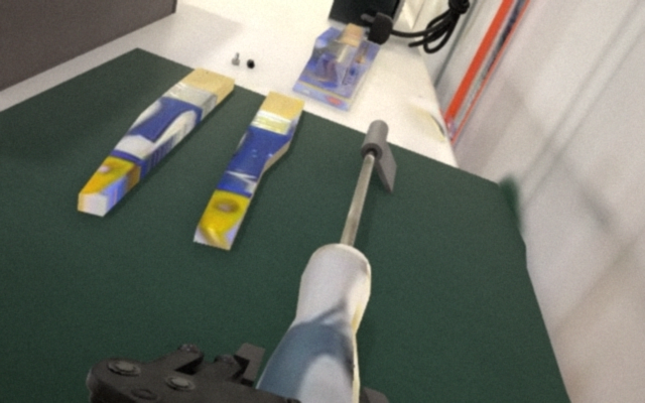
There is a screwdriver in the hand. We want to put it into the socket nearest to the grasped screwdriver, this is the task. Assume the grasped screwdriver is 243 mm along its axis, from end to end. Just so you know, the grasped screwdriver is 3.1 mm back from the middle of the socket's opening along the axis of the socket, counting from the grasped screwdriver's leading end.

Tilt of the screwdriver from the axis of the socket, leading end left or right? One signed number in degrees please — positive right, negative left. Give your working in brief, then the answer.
Leading end at (371, 152)
50 mm back along its center line: (362, 190)
If it were straight, that would be at (360, 188)
The difference has a component of 2.1 px right
At about 1.85 px/mm, that's 2.1 / 1.85 = 1.1 mm
Its rear end leans asin(1.1 / 50) = 1° that way, so its leading end points left
Final answer: -1

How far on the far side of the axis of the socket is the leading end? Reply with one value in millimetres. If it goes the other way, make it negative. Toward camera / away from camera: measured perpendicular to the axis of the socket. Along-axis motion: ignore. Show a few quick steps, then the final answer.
Leading end at (371, 152), socket at (371, 153)
Gap along the axis ≈ 3.1 mm
Pushed straight in, it lands at (371, 150)
Its miss has a component of 2.3 px toward the camera
Scale that way ≈ 1.45 px/mm
Offset = 2.3 / 1.45 = 1.6 mm
Final answer: -1.6

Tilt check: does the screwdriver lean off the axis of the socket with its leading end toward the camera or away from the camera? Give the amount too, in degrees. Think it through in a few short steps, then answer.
Leading end at (371, 152)
50 mm back along its center line: (362, 190)
If it were straight, that would be at (360, 188)
The difference has a component of 1.5 px away from the camera
At about 1.62 px/mm, that's 1.5 / 1.62 = 0.9 mm
Its rear end leans asin(0.9 / 50) = 1° that way, so its leading end points toward the camera
Final answer: toward, 1 deg

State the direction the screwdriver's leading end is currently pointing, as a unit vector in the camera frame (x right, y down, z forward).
[0.19, -0.50, 0.85]
